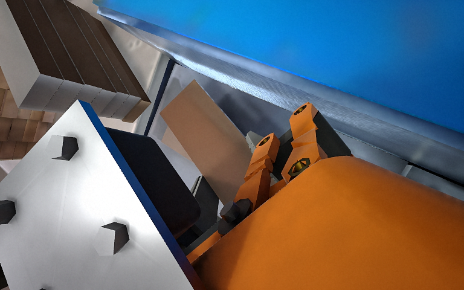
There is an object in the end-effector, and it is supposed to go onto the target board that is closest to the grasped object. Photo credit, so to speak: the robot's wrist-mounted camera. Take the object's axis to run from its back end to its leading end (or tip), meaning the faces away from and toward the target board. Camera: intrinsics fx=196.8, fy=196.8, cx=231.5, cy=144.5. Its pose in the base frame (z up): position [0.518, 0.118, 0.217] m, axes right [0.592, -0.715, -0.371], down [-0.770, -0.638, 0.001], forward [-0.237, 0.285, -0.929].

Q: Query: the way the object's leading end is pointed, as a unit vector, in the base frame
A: [-0.17, -0.07, -0.98]
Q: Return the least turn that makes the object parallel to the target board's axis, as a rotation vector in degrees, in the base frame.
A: [4, -10, 0]
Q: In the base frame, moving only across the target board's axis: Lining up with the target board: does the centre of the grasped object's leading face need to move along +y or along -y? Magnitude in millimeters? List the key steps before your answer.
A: Move down in the image ≈ -9.3 mm, along [-0.53, -0.85, 0.00]
Move farther from the camera ≈ 10.2 mm, along [-0.85, 0.53, 0.00]
y: -9.3 × -0.85 + 10.2 × 0.53 = 13.3 mm
=> 13.3 mm +y
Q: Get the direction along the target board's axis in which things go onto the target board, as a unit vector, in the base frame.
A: [0.00, 0.00, -1.00]
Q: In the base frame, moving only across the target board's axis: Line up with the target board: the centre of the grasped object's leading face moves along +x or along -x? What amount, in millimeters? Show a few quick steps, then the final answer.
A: Move down in the image ≈ -9.3 mm, along [-0.53, -0.85, 0.00]
Move farther from the camera ≈ 10.2 mm, along [-0.85, 0.53, 0.00]
x: -9.3 × -0.53 + 10.2 × -0.85 = -3.7 mm
=> 3.7 mm -x
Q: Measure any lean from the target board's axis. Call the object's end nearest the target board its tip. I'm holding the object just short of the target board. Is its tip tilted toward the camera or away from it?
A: Away from the camera.
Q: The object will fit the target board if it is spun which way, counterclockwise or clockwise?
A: counterclockwise
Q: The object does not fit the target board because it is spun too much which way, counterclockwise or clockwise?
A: clockwise
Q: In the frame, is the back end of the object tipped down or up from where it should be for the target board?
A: up
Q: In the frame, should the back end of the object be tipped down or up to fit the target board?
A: down
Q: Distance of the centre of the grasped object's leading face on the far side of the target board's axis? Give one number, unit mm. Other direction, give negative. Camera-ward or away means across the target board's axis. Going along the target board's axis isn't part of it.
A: -10.2
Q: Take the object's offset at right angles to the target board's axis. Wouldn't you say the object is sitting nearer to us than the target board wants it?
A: Yes
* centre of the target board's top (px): (234, 162)
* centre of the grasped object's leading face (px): (240, 171)
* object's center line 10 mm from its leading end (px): (236, 171)
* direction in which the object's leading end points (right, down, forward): [0.31, 0.17, 0.93]
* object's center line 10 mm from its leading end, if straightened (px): (236, 173)
